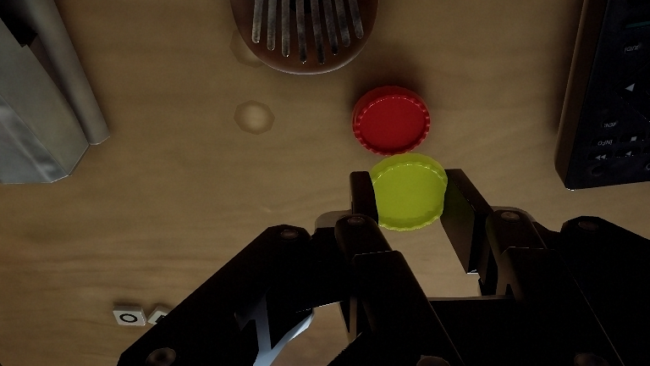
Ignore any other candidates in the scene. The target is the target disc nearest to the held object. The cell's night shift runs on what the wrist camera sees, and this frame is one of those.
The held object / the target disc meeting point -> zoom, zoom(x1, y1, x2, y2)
zoom(310, 50, 500, 240)
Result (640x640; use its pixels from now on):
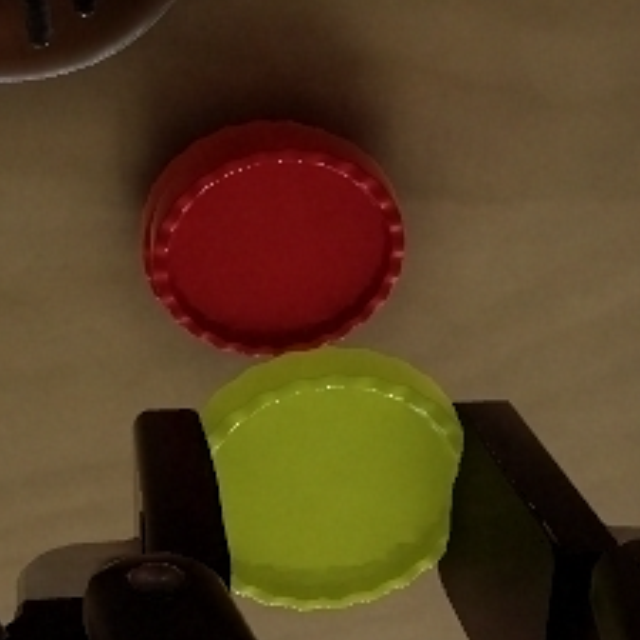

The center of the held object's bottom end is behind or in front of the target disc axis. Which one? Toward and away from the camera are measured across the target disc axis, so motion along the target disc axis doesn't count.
Behind

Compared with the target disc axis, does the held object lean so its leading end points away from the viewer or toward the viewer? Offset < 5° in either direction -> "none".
Away

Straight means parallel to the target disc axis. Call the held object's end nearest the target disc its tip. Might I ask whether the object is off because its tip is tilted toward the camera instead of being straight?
No

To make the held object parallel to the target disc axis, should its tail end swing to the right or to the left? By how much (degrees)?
Left, 2.4°

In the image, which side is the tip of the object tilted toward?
Left
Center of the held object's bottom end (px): [319, 467]
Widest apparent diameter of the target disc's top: 256 px
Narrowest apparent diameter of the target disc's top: 207 px
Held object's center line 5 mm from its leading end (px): [326, 494]
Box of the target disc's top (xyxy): [152, 149, 406, 358]
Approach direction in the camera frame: [0.01, -0.67, 0.74]
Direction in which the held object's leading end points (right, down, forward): [-0.01, -0.58, 0.82]

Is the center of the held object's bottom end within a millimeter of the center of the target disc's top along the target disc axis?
No
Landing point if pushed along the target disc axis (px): [287, 281]
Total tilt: 6.8°
